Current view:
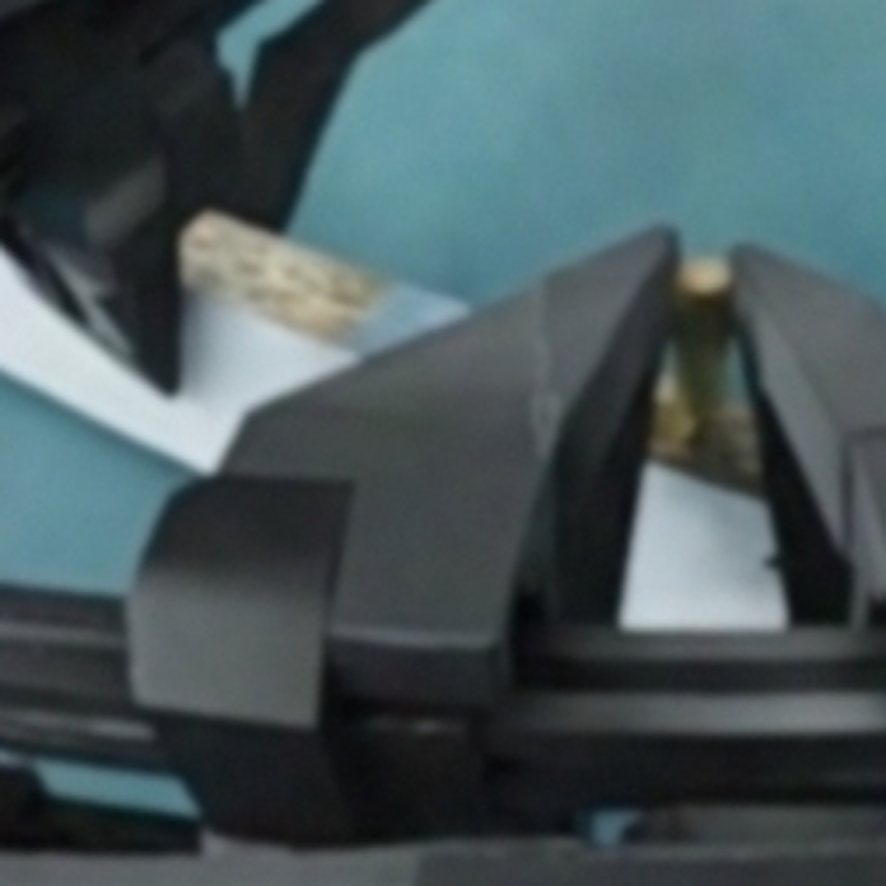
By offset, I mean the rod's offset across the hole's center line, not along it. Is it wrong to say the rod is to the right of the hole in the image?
No

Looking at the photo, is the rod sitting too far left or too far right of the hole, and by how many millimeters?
Too far right, 4.8 mm

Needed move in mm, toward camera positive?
1.7 mm

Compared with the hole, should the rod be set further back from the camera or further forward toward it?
Further forward

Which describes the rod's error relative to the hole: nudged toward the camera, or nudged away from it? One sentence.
It's nudged away from the camera.
